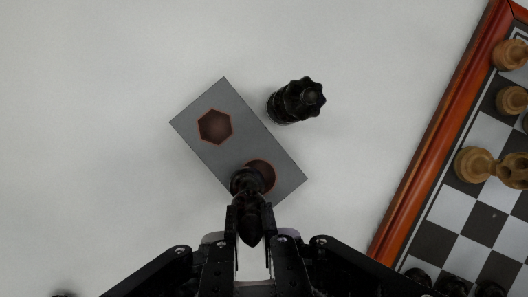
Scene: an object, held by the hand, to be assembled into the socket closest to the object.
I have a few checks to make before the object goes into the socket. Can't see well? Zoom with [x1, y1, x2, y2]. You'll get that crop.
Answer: [170, 130, 300, 260]
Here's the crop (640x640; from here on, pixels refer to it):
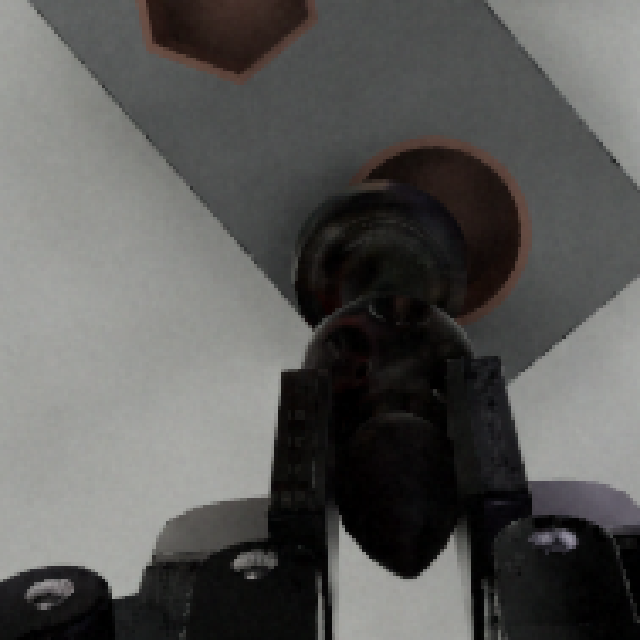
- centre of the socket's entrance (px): [433, 234]
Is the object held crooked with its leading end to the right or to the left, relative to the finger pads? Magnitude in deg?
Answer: 0 deg
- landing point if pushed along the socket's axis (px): [380, 256]
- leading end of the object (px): [380, 261]
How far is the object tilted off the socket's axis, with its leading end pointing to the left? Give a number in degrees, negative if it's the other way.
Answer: 1
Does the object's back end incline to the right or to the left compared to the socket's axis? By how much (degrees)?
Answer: right, 1 deg
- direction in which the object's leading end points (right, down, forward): [-0.07, -0.27, 0.96]
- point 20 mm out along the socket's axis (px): [438, 257]
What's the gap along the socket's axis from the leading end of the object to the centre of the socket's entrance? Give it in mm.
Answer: Can't tell exactly when looking along the axis: roughly 0 to 16 mm. A look from the side would help.
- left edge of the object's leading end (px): [291, 263]
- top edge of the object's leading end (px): [380, 178]
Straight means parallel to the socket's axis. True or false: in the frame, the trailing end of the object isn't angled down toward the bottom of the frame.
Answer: False
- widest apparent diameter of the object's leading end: 176 px
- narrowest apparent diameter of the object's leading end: 162 px
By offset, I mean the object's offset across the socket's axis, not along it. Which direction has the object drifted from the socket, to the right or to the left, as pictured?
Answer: It has drifted to the left.
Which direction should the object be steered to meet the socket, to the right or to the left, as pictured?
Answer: It should be steered to the right.
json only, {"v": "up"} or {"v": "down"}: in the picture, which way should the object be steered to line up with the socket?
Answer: {"v": "up"}
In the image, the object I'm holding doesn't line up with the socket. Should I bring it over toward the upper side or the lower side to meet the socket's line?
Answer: upper
